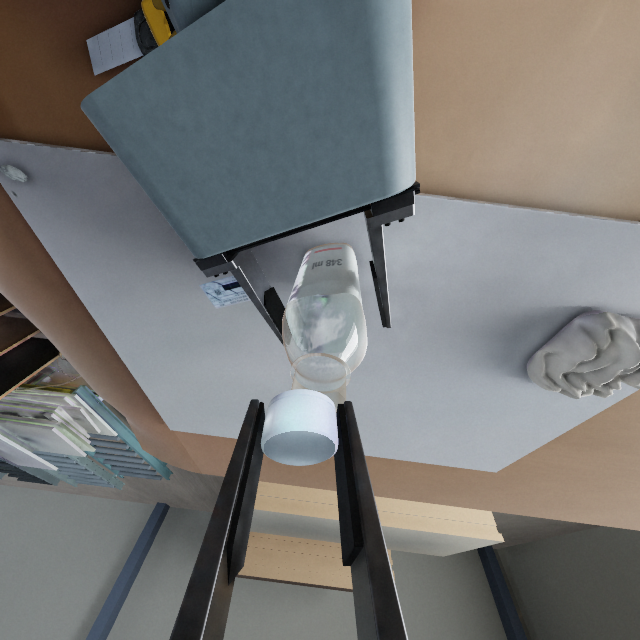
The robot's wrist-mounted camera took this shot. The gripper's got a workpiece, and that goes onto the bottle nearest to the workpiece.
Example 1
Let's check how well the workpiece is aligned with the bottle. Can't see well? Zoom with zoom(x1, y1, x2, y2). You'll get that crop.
zoom(220, 310, 390, 480)
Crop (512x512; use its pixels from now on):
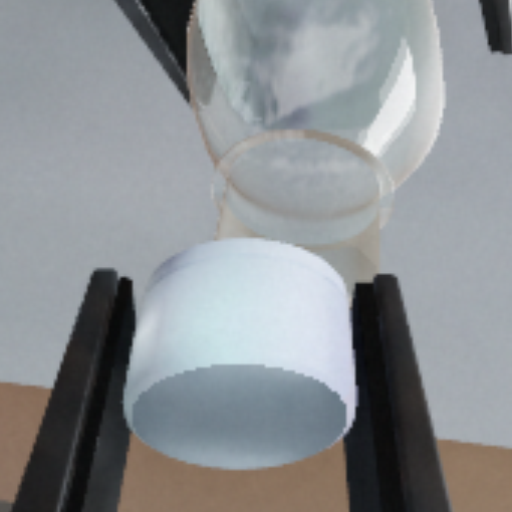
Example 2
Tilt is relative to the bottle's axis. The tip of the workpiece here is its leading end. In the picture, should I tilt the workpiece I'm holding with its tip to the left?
No
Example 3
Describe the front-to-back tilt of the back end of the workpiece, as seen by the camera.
Leaning toward the camera
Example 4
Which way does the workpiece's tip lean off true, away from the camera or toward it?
Away
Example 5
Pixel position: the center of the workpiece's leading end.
[246, 303]
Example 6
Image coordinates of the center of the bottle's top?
[294, 280]
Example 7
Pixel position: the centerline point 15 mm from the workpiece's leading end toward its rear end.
[242, 386]
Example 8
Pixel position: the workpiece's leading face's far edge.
[241, 358]
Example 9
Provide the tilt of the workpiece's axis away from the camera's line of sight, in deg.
57
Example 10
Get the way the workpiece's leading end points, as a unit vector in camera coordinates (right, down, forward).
[-0.02, -0.57, 0.82]
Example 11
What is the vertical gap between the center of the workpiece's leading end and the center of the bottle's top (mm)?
5.7
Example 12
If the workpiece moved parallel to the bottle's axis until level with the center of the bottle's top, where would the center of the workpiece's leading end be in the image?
[250, 275]
